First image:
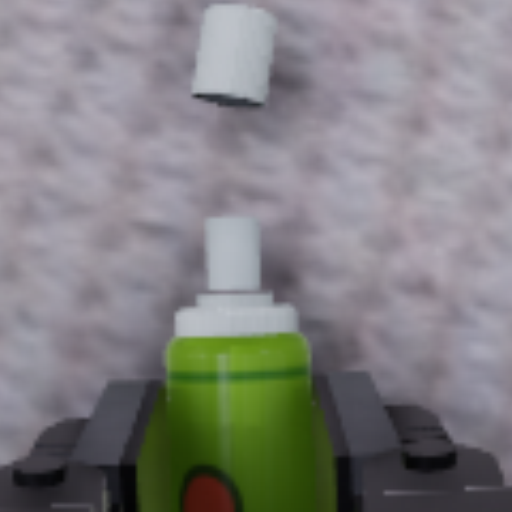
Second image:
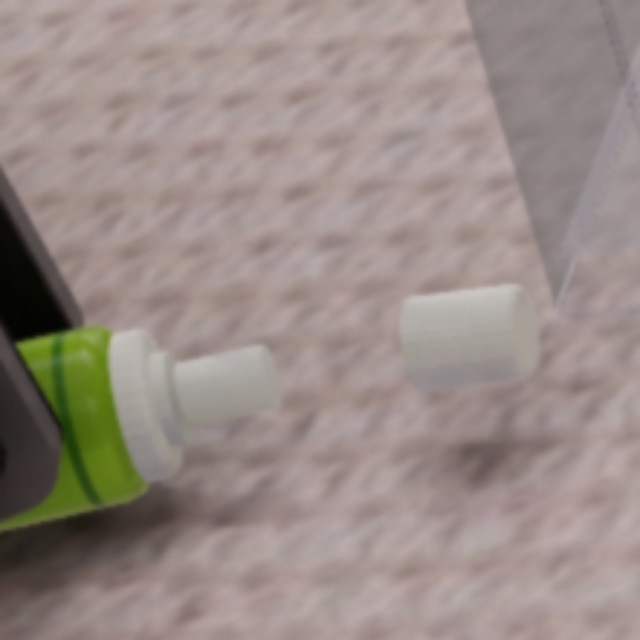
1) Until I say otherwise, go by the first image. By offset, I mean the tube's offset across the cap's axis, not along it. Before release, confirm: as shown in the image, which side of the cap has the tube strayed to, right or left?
Right
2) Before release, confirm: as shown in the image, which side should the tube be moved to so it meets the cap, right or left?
Left
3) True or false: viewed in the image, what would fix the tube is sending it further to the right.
False
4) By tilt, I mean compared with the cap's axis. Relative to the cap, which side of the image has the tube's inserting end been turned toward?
Left
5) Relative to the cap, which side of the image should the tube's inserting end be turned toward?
Right
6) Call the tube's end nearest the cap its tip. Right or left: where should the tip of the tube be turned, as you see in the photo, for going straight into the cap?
right
